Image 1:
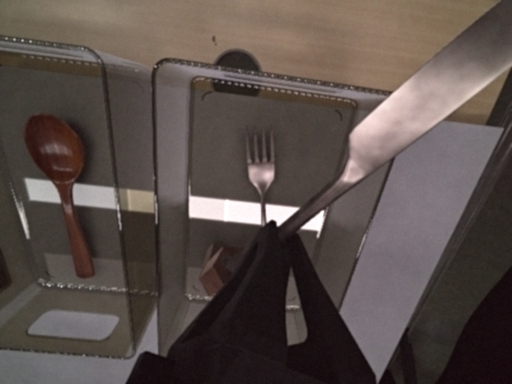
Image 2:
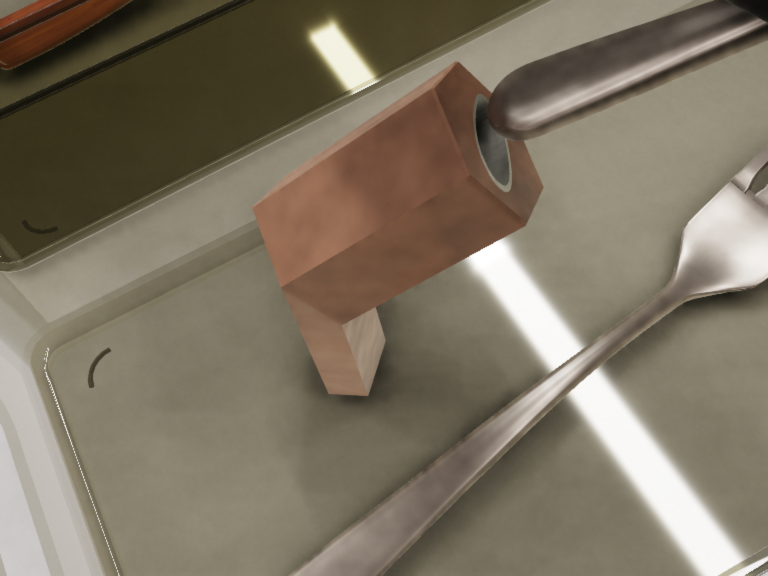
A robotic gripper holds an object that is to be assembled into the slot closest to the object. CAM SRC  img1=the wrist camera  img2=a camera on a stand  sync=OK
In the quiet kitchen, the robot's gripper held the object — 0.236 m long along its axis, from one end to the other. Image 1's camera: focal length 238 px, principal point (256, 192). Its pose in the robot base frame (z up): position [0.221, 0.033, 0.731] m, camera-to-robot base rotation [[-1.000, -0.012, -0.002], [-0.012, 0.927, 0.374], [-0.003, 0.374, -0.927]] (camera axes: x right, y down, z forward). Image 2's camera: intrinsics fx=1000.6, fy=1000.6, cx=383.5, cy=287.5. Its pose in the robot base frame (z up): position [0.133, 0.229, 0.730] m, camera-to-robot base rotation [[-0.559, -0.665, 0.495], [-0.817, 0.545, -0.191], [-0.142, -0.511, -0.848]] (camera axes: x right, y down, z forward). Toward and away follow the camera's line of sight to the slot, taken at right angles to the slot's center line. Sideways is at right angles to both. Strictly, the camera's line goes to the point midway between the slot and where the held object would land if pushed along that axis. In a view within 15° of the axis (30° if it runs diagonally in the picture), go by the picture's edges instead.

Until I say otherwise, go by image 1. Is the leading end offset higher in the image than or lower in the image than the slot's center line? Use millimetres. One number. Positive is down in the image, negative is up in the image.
+4.0
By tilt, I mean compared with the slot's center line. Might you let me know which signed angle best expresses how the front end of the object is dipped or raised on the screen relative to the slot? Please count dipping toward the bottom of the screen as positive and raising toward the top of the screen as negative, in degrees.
+9°
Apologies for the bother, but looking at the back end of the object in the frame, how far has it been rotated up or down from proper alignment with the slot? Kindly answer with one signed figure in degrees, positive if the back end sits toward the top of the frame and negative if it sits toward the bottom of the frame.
+9°
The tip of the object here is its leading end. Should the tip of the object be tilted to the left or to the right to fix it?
The tip should be tilted to the right.
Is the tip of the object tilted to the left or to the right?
The tip is tilted to the left.
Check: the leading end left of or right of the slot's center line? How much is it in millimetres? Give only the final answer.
left, 2.6 mm
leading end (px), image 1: (232, 270)
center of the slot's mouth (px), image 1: (234, 266)
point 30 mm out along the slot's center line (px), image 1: (249, 255)
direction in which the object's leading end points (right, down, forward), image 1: [-0.50, 0.58, 0.64]
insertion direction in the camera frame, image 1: [-0.41, 0.48, 0.78]
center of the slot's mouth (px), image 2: (492, 140)
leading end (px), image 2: (488, 117)
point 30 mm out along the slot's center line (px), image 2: (627, 58)
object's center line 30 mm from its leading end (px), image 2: (641, 56)
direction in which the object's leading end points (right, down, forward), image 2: [-0.86, 0.29, 0.42]
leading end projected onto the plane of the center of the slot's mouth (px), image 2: (476, 124)
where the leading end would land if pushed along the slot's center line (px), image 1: (231, 271)
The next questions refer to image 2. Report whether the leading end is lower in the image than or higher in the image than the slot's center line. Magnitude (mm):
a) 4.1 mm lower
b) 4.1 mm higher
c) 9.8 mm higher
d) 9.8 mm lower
b
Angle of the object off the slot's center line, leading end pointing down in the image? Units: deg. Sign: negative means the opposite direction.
-10
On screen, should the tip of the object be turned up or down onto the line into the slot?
down
